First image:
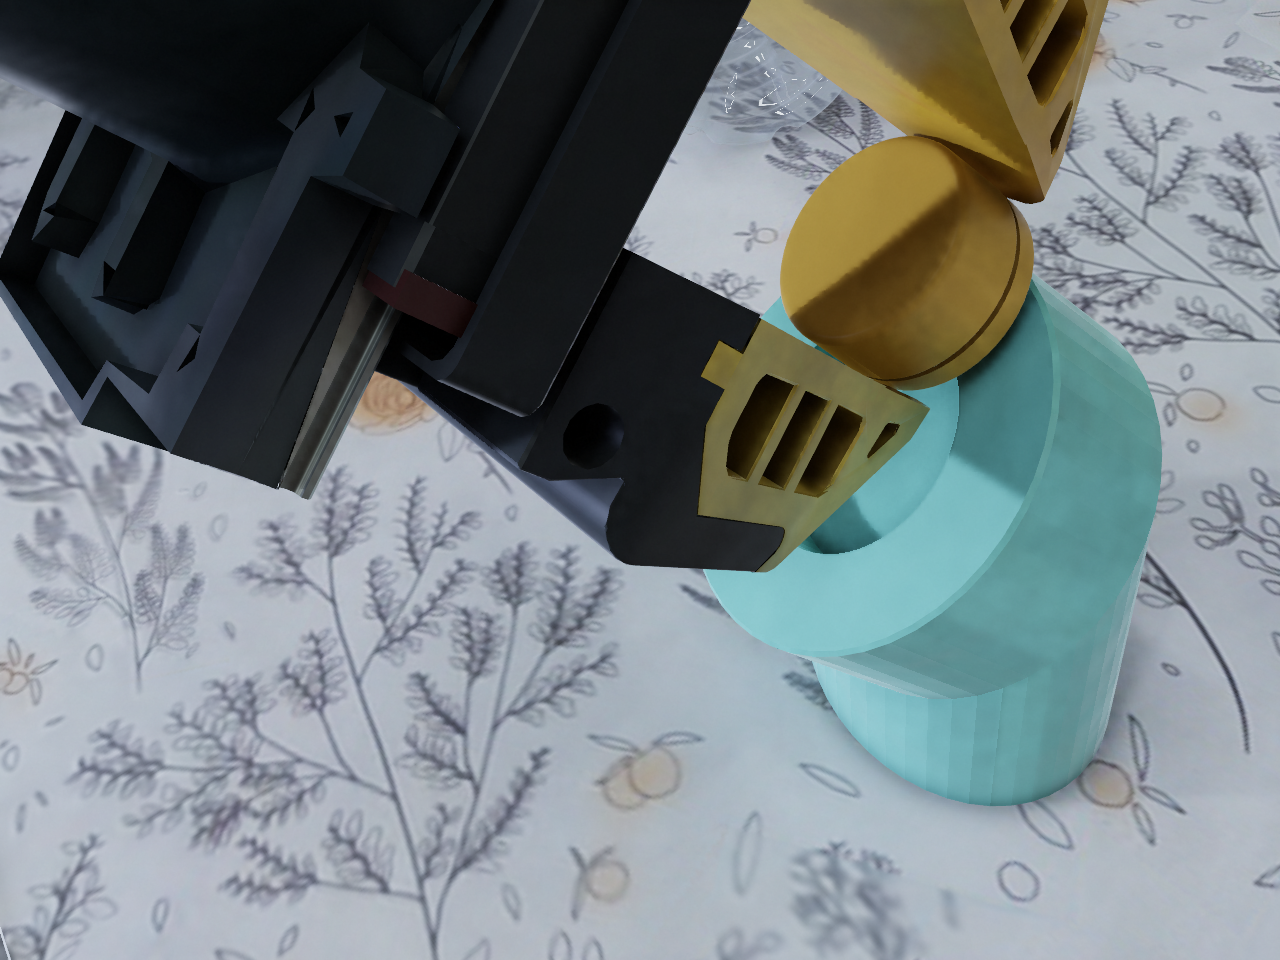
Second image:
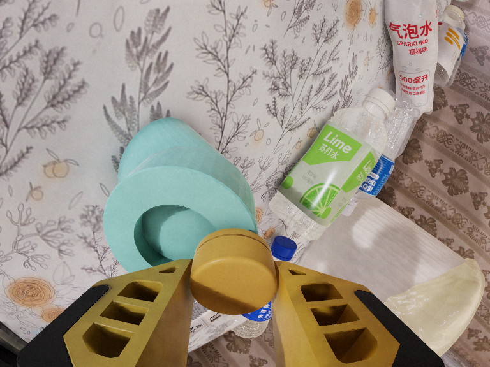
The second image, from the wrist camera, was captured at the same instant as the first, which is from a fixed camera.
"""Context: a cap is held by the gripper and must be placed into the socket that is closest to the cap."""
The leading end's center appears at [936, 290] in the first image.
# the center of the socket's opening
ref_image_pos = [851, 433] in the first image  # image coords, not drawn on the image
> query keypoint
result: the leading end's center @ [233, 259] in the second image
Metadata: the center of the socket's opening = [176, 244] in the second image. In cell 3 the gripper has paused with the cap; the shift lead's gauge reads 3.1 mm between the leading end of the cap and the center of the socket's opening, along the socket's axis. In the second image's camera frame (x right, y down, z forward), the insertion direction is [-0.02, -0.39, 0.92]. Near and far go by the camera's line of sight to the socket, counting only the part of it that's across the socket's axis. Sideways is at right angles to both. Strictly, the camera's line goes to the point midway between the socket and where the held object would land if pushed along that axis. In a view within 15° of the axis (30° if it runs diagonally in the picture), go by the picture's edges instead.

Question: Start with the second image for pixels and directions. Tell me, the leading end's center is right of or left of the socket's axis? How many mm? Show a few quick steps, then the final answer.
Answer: Leading end at [233, 259], socket at [176, 244]
Gap along the axis ≈ 3.1 mm
Pushed straight in, it lands at [233, 254]
Its miss has a component of 58.3 px right
Scale that way ≈ 2.57 px/mm
Offset = 58.3 / 2.57 = 22.7 mm
Answer: right, 22.7 mm

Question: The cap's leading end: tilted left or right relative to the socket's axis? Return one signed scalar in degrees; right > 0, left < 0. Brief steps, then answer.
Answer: Leading end at [233, 259]
10 mm back along its center line: [233, 278]
If it were straight, that would be at [232, 277]
The difference has a component of 0.6 px right
At about 2.84 px/mm, that's 0.6 / 2.84 = 0.2 mm
Its tail end leans asin(0.2 / 10) = 1° that way, so its leading end points left
Answer: -1
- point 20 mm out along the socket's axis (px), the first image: [756, 381]
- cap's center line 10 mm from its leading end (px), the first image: [892, 257]
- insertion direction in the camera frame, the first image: [0.72, 0.32, 0.61]
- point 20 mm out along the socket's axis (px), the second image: [163, 280]
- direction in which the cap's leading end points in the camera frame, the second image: [-0.04, -0.40, 0.92]
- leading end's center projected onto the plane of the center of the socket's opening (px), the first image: [949, 299]

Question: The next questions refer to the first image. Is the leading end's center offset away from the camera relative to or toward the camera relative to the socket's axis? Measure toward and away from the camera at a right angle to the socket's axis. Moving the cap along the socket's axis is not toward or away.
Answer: toward

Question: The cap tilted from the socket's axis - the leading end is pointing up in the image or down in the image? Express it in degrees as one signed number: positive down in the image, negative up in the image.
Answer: 1

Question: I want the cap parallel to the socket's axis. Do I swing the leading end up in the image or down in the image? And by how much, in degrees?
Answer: up, 1°
